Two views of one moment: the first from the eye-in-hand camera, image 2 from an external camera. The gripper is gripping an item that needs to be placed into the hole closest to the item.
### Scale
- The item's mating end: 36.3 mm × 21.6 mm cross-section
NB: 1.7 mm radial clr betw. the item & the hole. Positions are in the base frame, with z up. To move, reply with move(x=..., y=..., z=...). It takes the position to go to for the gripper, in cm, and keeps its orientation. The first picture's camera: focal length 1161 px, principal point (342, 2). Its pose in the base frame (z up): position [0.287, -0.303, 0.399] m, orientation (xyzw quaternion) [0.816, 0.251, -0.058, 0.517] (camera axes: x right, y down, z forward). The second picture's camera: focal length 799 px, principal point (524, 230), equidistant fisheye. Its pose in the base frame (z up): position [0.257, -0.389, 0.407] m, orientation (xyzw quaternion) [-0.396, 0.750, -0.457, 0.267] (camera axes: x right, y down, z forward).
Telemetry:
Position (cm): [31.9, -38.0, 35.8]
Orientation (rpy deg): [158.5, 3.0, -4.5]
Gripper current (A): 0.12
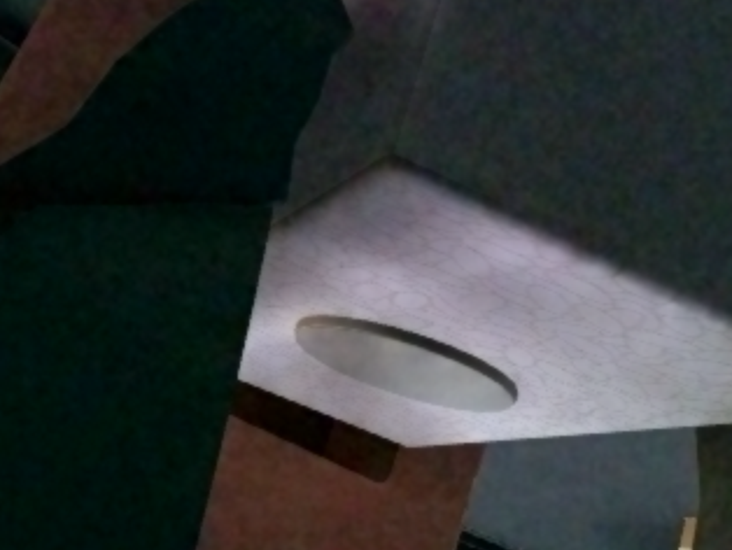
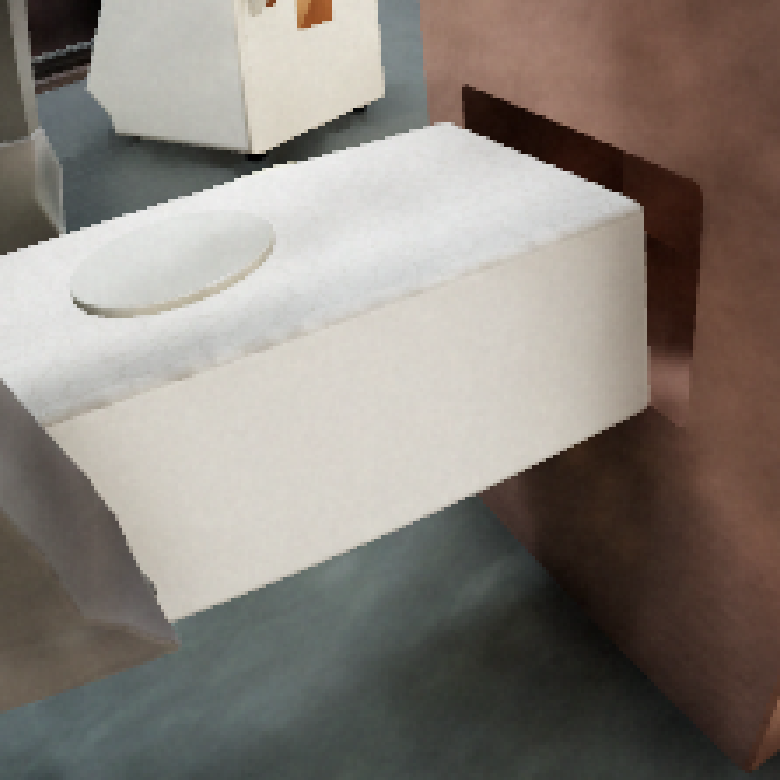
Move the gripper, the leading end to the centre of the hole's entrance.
move(x=31.7, y=-38.1, z=36.0)
